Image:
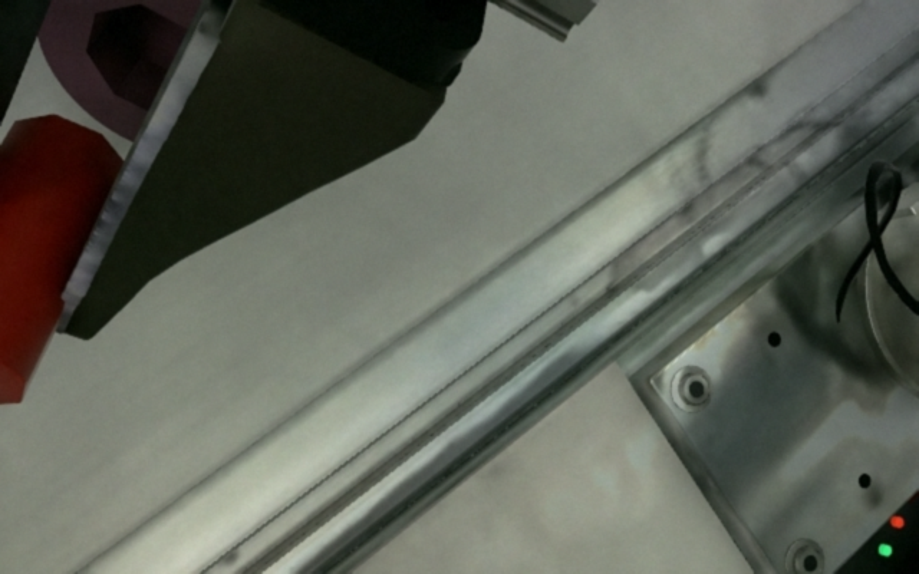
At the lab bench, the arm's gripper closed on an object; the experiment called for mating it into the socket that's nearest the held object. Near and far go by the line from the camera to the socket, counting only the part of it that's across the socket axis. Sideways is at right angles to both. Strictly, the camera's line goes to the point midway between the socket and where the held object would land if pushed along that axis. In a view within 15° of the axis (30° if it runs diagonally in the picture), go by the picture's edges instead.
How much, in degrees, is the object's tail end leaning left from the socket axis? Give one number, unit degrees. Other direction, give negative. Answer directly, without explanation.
-6

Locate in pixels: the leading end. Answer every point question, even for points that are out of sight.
[70, 157]

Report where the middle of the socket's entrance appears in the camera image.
[151, 64]

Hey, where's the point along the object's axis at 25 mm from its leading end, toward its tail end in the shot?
[4, 279]

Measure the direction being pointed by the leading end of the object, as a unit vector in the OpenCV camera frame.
[0.13, -0.80, 0.59]

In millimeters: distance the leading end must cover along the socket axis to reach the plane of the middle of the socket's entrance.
28.0 mm

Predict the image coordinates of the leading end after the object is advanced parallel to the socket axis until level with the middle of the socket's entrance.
[142, 58]

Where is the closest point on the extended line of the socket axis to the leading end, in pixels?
[81, 163]
